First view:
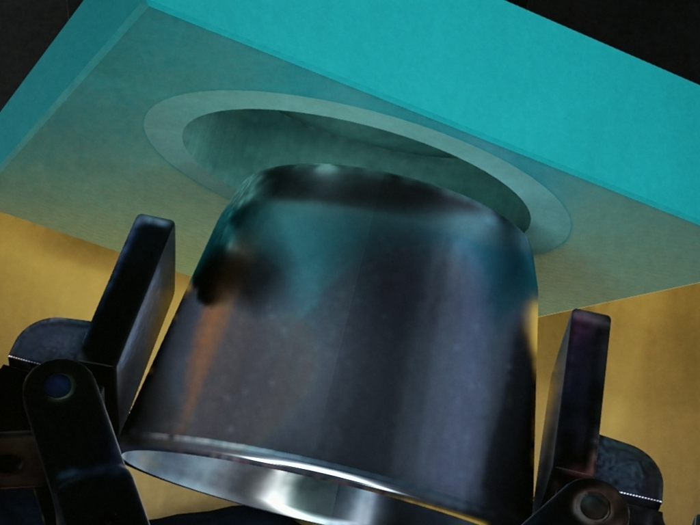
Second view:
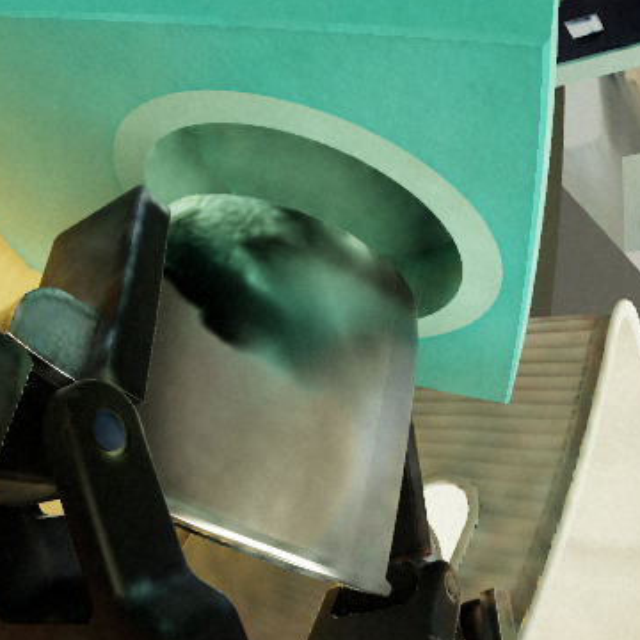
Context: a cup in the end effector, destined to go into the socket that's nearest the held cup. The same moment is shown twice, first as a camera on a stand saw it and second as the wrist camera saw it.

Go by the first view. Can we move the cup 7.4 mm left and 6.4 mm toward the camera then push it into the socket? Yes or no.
Yes. It's already straight, so go ahead.
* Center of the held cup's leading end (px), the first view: (386, 217)
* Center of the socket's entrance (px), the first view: (355, 183)
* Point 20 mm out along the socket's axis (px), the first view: (328, 284)
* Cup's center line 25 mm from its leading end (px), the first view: (357, 341)
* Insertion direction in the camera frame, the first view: [0.24, -0.94, 0.25]
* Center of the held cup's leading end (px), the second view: (284, 272)
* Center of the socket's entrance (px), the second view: (295, 240)
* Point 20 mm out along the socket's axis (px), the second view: (255, 326)
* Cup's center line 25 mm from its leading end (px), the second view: (238, 378)
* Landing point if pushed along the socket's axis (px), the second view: (289, 260)
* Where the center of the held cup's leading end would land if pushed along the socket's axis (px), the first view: (390, 202)

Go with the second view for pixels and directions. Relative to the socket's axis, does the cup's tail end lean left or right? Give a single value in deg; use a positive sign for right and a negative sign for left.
1.5
